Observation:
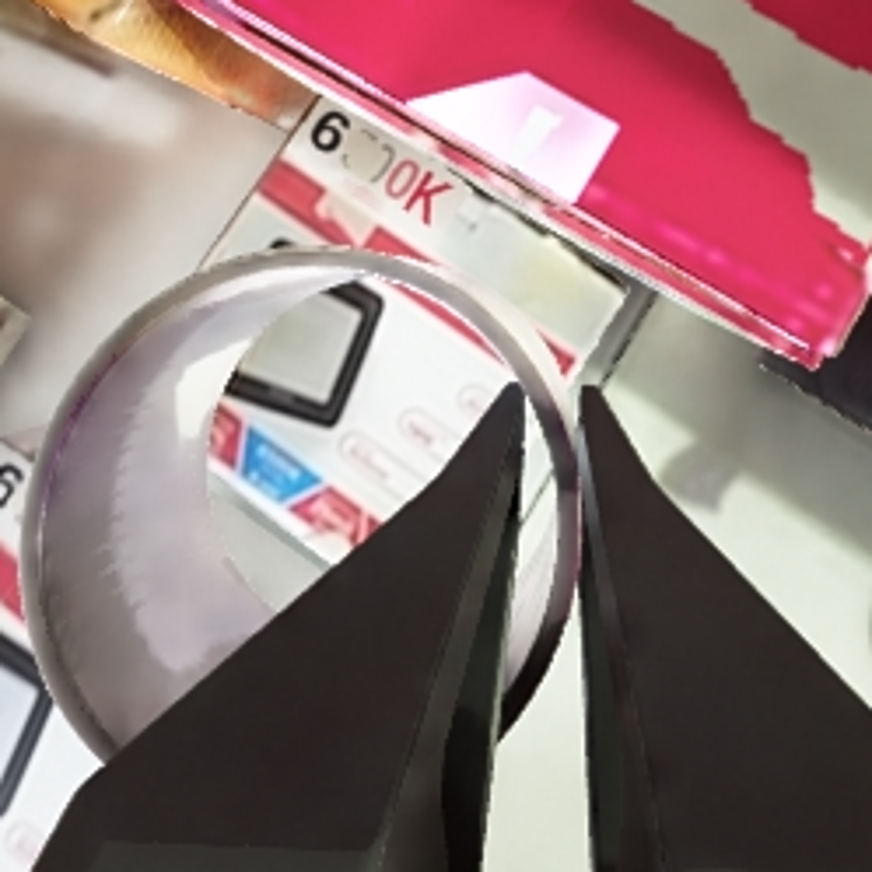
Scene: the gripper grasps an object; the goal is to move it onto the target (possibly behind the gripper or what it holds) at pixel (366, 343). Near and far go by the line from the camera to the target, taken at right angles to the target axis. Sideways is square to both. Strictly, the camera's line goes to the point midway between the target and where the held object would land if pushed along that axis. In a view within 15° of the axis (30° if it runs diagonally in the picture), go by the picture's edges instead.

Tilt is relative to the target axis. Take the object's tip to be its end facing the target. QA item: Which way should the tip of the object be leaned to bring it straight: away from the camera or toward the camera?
The tip should be leaned 2.2° toward the camera.

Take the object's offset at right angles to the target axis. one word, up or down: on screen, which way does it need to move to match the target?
up

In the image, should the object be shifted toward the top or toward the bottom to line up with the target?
Toward the top

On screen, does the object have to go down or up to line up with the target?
Up

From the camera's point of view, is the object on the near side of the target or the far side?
The near side.

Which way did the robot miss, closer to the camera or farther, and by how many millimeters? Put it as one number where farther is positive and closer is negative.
-7.8 mm
